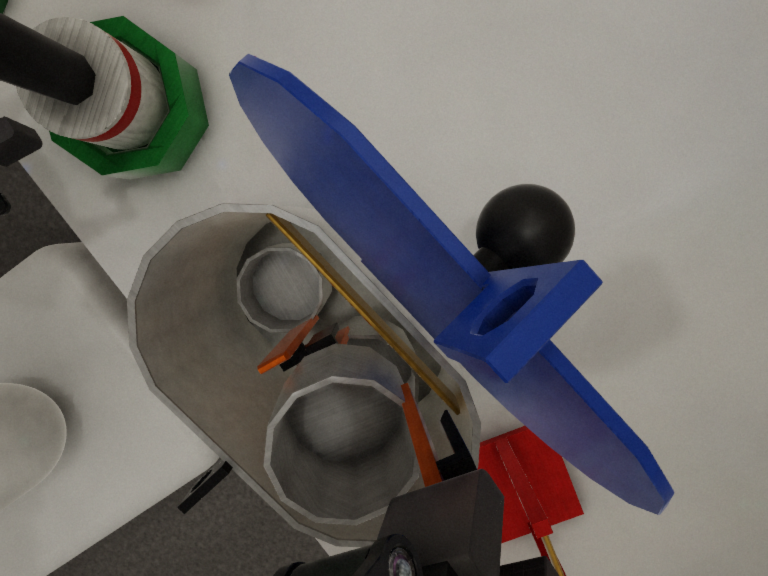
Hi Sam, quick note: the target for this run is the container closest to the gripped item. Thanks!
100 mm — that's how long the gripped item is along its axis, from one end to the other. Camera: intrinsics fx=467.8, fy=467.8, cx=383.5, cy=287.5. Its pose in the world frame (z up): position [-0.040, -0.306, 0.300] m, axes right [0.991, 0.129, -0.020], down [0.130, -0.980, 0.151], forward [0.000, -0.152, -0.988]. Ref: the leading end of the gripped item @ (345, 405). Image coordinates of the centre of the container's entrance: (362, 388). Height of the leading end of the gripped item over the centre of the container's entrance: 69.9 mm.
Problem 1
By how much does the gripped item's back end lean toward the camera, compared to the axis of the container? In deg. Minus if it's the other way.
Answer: 1.6

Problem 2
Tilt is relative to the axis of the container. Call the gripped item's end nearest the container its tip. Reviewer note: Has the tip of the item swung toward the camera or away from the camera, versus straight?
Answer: The tip has swung 1.6° away from the camera.

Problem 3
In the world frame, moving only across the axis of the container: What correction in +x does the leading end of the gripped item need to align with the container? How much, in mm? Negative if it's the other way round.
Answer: 4

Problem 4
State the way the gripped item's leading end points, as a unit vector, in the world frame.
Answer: [-0.09, -0.02, -1.00]

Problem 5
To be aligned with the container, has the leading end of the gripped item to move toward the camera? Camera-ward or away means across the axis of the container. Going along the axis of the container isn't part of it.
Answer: no

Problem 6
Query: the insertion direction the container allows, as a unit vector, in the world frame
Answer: [0.00, 0.00, -1.00]

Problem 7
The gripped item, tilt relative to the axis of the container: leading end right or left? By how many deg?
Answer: left, 5.1 degrees

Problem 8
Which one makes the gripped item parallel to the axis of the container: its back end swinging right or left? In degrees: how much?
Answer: left, 5.1 degrees
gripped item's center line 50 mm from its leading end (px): (343, 478)
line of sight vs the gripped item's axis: 22.2 degrees
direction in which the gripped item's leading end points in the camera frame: [-0.07, -0.14, 0.99]
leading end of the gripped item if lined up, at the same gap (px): (350, 456)
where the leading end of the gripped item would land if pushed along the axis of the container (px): (359, 351)
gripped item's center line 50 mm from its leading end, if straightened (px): (326, 480)
